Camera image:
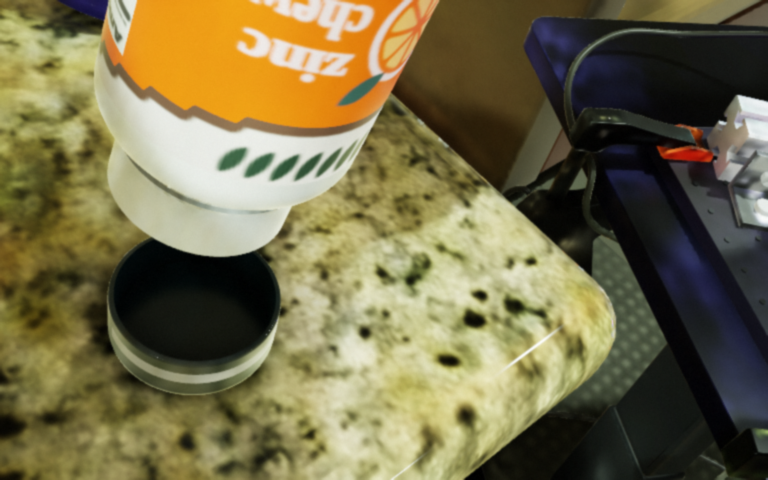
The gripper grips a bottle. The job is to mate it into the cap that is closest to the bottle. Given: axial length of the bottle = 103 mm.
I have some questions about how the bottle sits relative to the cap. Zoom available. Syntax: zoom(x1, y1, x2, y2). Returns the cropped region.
zoom(0, 10, 470, 480)
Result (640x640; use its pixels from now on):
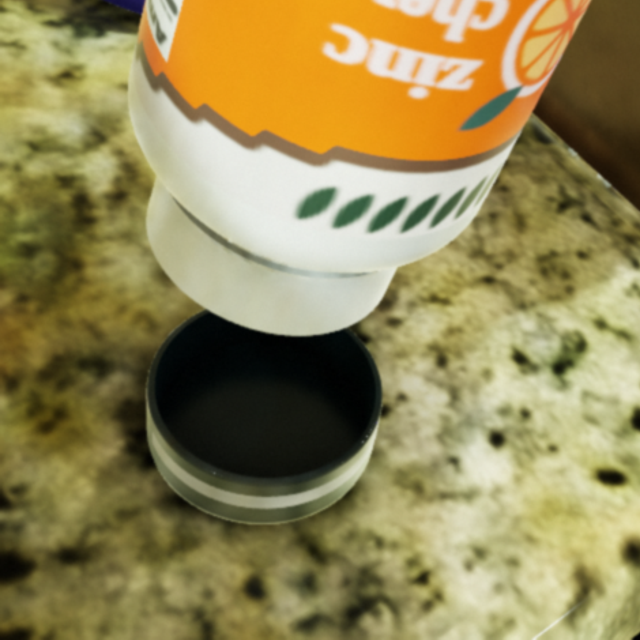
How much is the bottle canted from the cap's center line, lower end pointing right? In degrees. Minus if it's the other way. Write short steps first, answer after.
Lower end at (272, 240)
30 mm back along its center line: (331, 87)
If it were straight, that would be at (288, 85)
The difference has a component of 42.5 px right
At about 7.7 px/mm, that's 42.5 / 7.7 = 5.5 mm
Its top leans asin(5.5 / 30) = 11° that way, so its lower end points left
=> -11
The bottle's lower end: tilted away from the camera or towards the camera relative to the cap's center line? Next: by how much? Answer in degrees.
Towards, 3°
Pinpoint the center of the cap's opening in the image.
(267, 385)
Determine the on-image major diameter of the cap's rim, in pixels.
221 px
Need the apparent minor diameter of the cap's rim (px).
175 px
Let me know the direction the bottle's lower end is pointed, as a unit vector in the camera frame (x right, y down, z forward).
[-0.39, 0.64, 0.66]
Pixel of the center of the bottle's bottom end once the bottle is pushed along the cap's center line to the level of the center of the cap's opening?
(257, 385)
